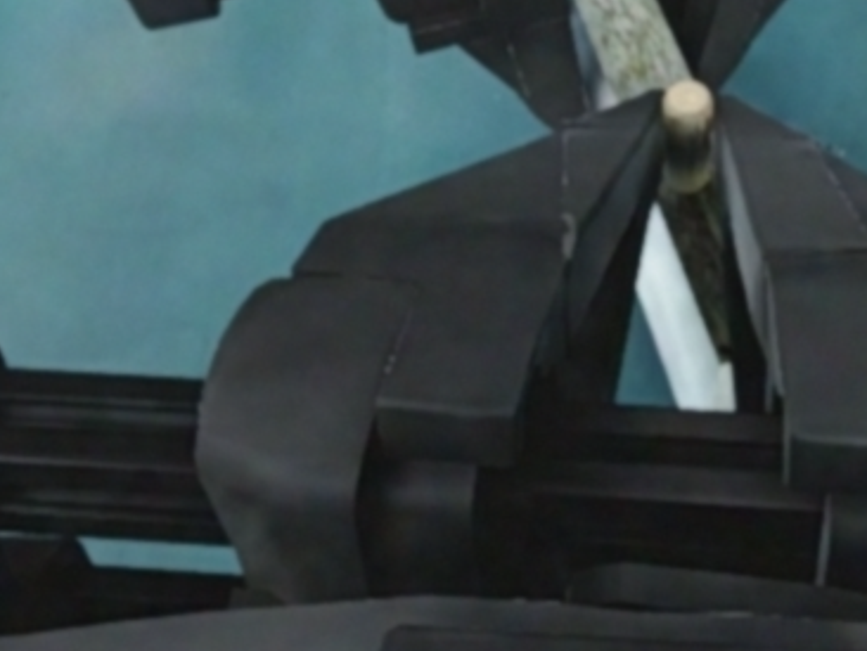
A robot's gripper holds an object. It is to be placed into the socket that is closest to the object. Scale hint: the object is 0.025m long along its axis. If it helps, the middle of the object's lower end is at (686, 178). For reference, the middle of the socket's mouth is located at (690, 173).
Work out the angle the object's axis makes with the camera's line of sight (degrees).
31.7
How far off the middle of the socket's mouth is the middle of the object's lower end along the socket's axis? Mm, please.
2.1 mm
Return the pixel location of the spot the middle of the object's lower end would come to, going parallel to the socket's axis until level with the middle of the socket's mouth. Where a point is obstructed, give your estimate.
(685, 184)
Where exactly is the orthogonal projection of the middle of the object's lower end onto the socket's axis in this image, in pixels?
(690, 167)
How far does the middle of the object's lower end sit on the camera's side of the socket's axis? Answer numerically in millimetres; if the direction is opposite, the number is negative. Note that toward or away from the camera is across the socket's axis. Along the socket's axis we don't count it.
2.3
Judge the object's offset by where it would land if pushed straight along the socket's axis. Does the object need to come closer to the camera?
No.
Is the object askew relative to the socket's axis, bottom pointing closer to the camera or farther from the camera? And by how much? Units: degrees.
0.1° farther
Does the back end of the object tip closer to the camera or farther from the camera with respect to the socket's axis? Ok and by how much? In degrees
0.1° closer
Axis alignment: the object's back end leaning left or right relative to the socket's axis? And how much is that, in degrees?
1.3° left
